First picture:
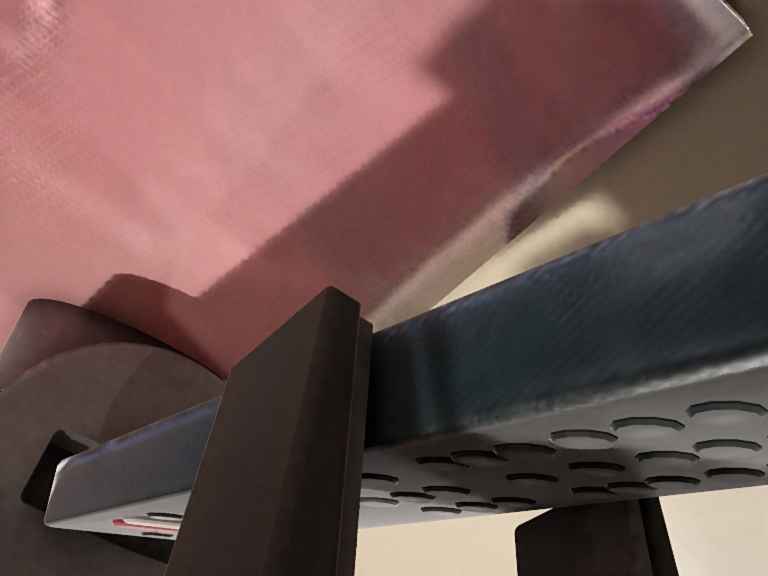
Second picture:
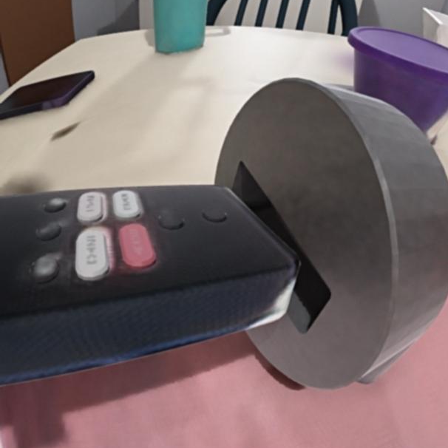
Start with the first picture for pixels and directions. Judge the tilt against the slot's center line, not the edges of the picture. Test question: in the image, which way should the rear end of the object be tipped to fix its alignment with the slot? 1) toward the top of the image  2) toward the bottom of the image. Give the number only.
1
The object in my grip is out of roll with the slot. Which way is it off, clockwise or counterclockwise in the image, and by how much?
Counterclockwise, by 16°.
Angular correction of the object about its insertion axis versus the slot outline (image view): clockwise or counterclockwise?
clockwise
